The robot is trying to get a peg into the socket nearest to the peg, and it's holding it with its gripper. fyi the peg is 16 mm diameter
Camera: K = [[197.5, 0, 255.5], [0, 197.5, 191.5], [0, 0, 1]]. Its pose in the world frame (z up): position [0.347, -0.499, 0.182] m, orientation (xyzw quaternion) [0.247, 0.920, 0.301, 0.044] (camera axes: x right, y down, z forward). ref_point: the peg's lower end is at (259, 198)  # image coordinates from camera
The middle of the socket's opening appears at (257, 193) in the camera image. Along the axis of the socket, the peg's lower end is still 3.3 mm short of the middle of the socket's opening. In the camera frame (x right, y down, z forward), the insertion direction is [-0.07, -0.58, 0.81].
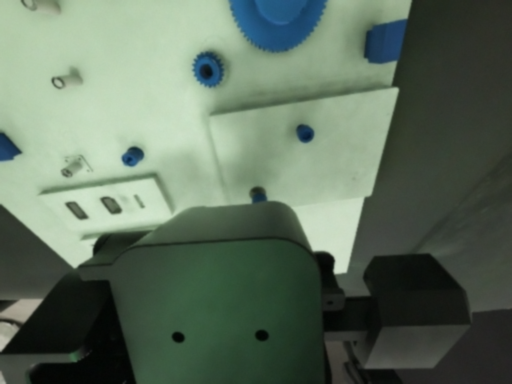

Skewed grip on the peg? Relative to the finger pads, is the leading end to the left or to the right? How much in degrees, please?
Unclear from this view: probably between 44.0° left and 13.0° right. A closer look or another angle would help.
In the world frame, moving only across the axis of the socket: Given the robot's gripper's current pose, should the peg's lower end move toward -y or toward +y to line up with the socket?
-y
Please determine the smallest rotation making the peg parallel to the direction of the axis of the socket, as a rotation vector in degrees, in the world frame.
[2, -6, 0]
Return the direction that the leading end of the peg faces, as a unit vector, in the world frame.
[-0.11, -0.03, -0.99]
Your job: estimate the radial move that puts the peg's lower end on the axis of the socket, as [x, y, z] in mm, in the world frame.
[-0.5, -4.4, 0.0]
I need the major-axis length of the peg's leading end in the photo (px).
16 px
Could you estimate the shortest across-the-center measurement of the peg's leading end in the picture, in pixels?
12 px
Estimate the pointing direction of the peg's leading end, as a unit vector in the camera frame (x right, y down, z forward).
[0.02, -0.64, 0.77]
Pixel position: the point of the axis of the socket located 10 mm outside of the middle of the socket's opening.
(258, 199)
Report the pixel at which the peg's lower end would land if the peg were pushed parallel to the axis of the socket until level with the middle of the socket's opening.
(259, 196)
